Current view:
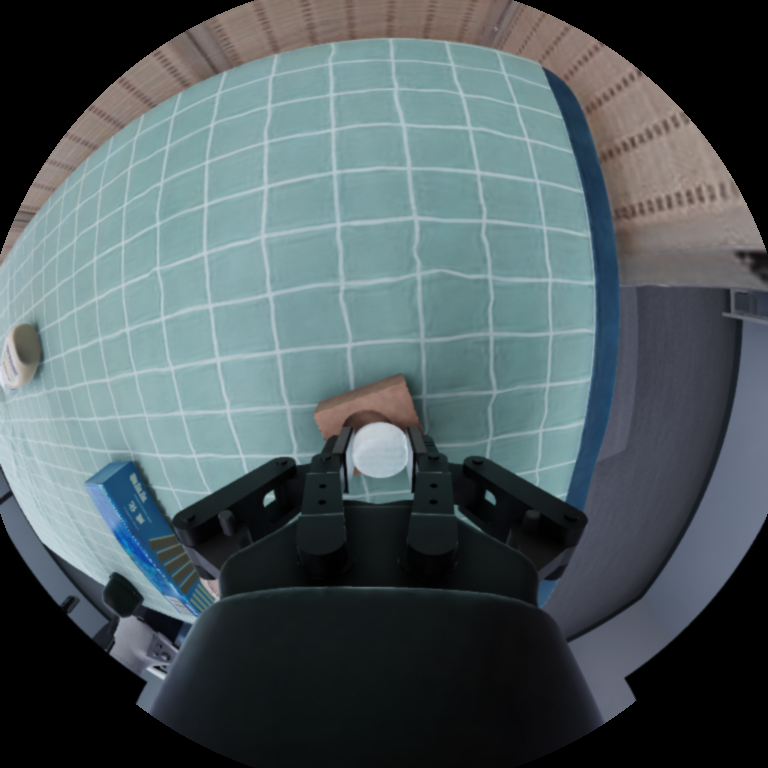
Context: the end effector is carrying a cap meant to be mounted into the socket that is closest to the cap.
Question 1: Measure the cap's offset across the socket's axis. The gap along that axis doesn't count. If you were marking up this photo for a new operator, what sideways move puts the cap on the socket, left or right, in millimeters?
Left, 7.1 mm
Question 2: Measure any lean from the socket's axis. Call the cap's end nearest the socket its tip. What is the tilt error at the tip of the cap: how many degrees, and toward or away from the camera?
13° toward the camera
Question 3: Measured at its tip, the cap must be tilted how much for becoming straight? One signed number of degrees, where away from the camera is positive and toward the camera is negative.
+13°
